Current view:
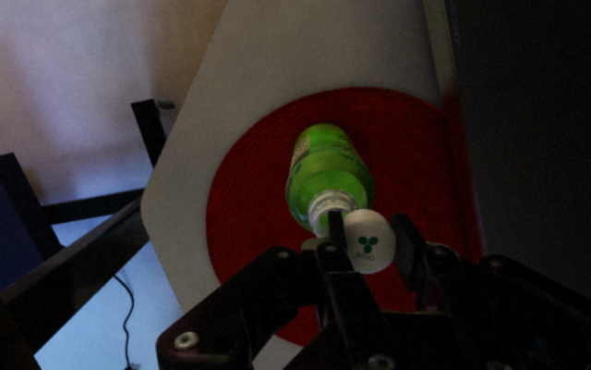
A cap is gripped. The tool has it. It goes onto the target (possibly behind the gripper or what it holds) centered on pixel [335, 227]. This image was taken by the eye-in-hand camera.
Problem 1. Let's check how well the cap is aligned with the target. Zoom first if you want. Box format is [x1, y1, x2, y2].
[280, 160, 430, 310]
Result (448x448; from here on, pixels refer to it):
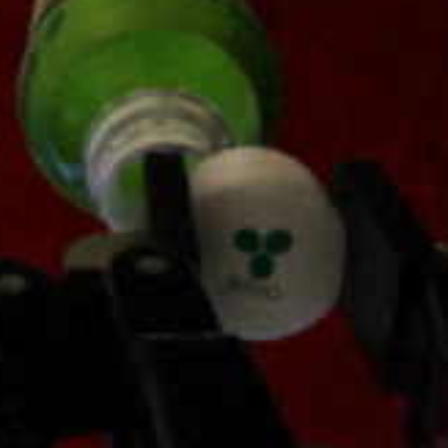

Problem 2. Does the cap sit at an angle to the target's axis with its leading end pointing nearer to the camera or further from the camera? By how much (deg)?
Further, 6°

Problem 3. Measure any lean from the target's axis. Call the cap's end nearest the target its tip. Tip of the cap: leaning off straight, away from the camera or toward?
Away

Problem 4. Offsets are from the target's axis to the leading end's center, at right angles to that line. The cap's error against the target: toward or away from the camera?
Away

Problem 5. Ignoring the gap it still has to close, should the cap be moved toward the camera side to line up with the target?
Yes

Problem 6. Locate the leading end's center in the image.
(246, 223)

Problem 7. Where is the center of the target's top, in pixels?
(165, 201)

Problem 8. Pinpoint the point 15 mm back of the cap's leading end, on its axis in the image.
(259, 256)

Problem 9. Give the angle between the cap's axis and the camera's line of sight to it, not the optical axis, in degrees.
23°

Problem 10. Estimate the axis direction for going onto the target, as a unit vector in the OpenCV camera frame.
[0.04, -0.32, 0.95]

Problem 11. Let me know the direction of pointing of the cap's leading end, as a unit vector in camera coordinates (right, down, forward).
[0.05, -0.22, 0.97]

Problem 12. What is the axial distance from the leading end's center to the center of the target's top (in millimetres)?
8 mm

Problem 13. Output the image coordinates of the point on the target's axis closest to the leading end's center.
(168, 221)
